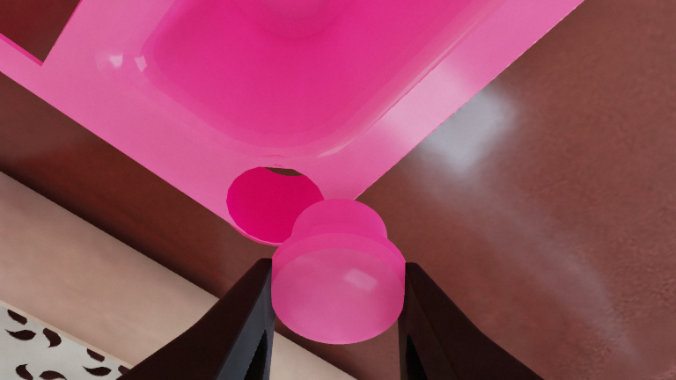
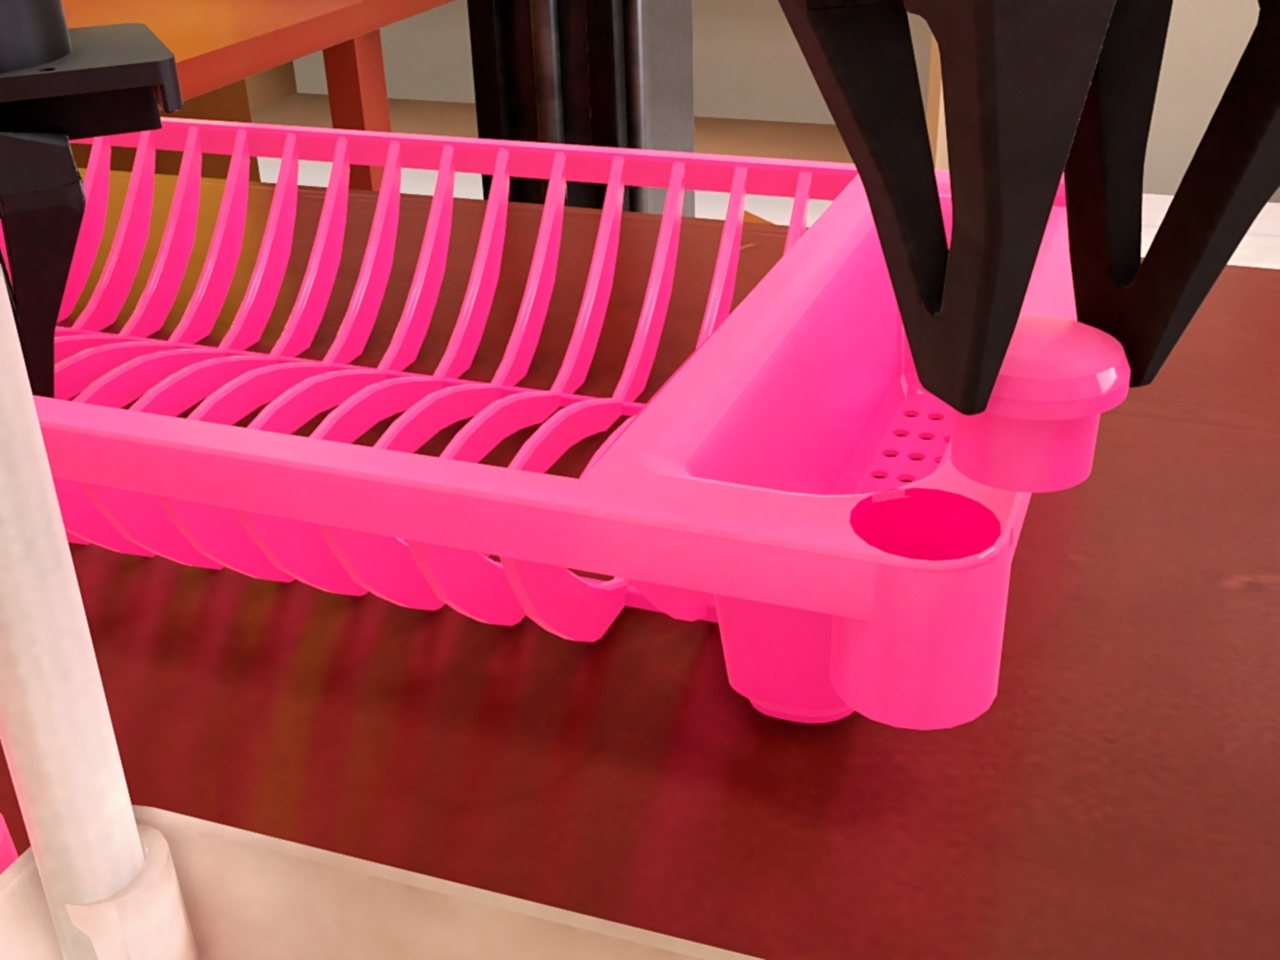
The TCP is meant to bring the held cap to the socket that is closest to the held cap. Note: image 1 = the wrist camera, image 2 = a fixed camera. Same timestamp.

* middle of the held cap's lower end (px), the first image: (339, 237)
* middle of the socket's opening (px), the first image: (276, 205)
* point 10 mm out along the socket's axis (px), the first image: (270, 231)
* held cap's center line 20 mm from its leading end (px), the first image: (337, 299)
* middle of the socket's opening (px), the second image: (924, 523)
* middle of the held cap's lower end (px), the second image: (1020, 461)
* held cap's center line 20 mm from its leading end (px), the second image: (1032, 345)
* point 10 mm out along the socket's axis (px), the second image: (928, 468)
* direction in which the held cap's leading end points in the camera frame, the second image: [0.02, 0.89, 0.45]
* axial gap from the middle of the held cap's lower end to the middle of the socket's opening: 9.0 mm
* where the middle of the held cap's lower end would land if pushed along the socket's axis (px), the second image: (1014, 510)
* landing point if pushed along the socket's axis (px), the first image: (340, 213)

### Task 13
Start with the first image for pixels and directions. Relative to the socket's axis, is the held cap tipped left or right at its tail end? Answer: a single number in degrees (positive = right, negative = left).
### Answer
0

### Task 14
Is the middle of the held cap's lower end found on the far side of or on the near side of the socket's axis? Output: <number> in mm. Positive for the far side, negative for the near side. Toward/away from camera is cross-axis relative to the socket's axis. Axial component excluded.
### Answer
0.0

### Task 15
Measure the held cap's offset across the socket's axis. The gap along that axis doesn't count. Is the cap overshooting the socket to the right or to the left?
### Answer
right
